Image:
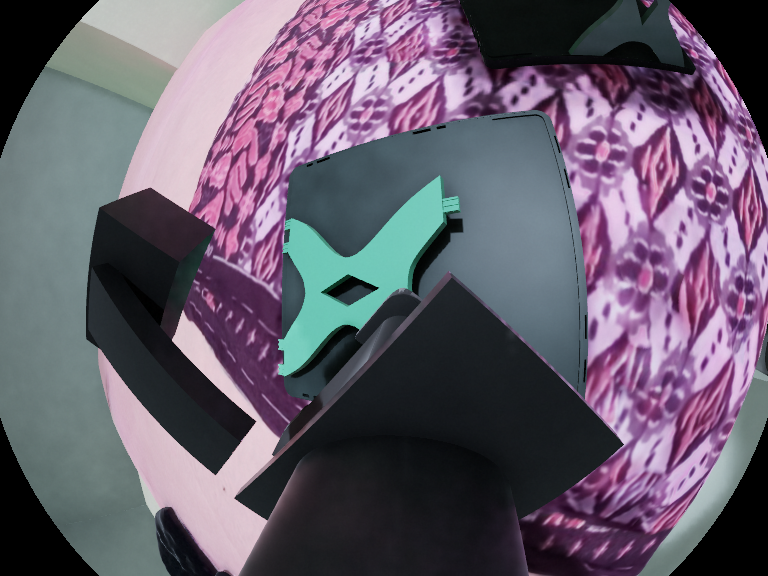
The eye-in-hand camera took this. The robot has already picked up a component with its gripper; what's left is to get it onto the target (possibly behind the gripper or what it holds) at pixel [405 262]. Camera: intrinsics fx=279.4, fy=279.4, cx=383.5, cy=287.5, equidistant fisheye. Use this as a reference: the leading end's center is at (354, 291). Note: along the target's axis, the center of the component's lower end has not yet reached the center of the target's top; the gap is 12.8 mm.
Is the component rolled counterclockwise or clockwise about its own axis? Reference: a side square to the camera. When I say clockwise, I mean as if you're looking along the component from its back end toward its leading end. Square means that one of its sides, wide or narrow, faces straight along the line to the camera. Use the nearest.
counterclockwise
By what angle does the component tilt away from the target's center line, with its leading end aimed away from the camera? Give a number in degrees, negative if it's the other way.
-6.4
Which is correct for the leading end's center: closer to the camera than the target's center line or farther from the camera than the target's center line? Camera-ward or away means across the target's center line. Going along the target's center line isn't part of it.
farther
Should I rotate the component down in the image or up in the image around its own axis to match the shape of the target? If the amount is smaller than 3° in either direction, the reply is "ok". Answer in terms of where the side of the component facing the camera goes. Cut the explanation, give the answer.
ok
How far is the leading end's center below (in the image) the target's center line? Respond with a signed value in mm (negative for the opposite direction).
26.8
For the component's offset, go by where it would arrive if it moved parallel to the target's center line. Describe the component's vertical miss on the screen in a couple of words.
Too far down
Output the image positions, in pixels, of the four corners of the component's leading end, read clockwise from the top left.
(289, 222), (457, 176), (464, 402), (283, 374)
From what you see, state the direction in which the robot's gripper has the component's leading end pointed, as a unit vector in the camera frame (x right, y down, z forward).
[0.52, 0.12, 0.85]
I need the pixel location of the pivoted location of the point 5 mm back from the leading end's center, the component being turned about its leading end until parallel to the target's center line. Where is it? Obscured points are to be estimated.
(350, 290)
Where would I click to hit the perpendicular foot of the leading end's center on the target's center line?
(398, 258)
